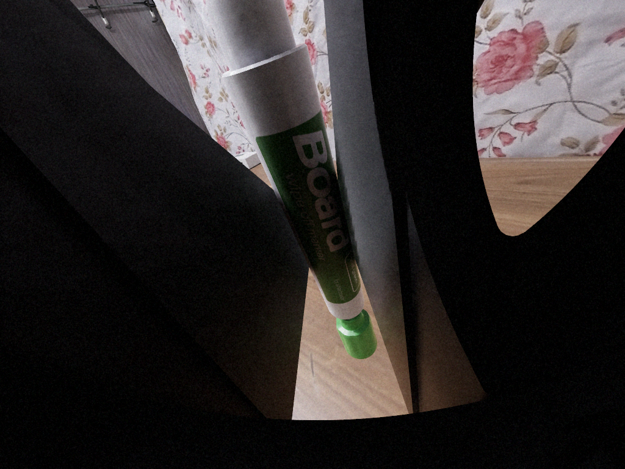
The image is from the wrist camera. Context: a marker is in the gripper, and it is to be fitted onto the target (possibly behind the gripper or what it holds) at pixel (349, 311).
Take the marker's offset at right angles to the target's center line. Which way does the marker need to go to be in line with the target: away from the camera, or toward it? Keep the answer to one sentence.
It needs to go toward the camera.
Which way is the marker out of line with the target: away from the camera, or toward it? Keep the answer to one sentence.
It is out of line away from the camera.
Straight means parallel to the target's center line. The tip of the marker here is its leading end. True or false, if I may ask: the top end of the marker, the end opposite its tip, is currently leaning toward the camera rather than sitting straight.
True
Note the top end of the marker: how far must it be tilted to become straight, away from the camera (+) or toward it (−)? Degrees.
7.8°
